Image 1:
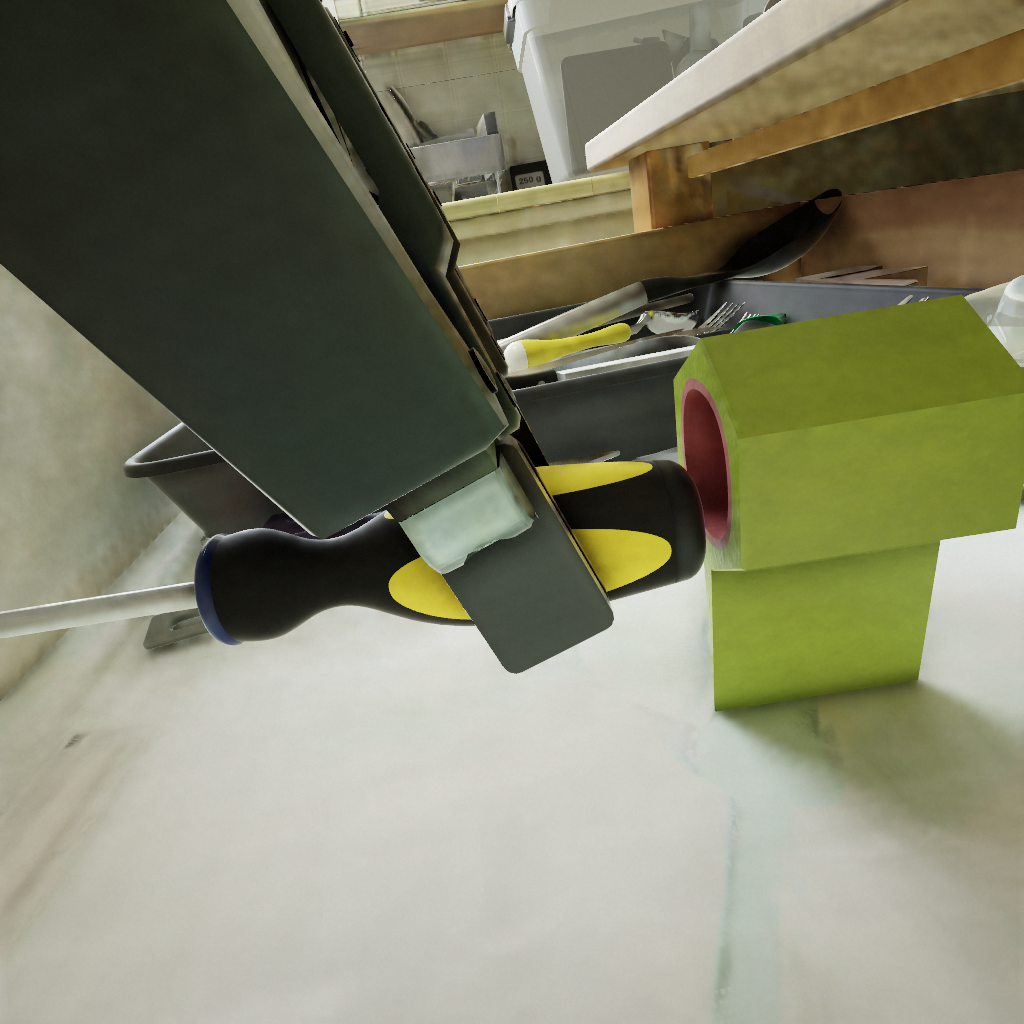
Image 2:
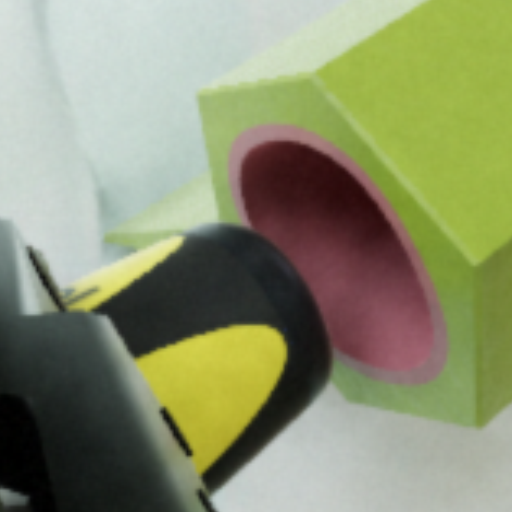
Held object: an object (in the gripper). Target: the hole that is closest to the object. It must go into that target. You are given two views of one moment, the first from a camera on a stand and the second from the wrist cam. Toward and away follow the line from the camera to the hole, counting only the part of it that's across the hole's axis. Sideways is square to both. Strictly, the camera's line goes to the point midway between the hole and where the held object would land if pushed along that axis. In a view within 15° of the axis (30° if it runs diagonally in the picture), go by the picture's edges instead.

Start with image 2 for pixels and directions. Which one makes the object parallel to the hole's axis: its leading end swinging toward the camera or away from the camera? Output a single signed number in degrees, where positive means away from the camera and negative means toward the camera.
0

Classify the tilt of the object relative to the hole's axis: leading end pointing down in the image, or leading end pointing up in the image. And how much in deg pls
Down, 1°

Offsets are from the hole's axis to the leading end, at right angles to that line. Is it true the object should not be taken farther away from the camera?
Yes

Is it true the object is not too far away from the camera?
No

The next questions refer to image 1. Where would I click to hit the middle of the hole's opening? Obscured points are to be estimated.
[703, 464]

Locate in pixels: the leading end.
[698, 515]

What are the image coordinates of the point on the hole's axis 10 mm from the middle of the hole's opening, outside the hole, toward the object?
[652, 472]

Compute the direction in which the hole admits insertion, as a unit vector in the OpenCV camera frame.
[0.99, -0.16, -0.04]

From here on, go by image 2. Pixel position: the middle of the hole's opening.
[331, 258]

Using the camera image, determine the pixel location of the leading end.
[284, 291]

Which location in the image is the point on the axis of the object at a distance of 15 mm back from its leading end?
[178, 363]

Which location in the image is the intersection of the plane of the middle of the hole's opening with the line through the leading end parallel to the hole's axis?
[299, 281]

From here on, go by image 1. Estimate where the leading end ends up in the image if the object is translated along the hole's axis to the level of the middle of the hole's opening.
[710, 513]
